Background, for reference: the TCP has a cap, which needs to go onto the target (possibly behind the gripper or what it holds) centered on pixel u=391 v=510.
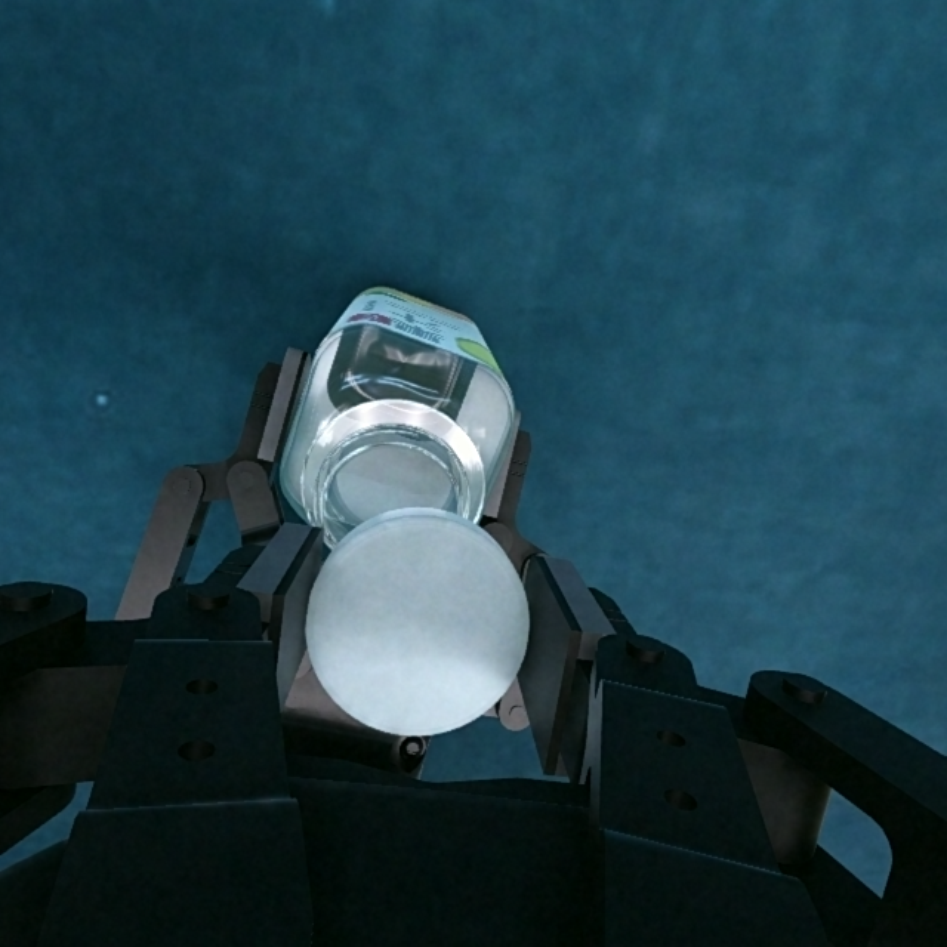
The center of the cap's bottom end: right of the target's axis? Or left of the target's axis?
right
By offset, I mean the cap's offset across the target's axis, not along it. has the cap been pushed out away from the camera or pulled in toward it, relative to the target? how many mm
pushed out away from the camera, 7.1 mm
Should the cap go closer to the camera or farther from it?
Closer
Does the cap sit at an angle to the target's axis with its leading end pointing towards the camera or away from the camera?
away
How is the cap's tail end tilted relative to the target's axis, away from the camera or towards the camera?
towards
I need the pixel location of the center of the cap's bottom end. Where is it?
(418, 611)
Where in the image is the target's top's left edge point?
(317, 507)
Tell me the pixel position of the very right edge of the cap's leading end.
(521, 614)
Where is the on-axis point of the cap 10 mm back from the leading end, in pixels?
(418, 625)
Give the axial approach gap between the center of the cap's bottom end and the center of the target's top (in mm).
31.8 mm
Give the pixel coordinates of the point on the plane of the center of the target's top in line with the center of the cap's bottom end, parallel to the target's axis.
(418, 540)
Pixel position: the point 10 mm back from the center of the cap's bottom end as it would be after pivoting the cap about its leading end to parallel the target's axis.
(417, 640)
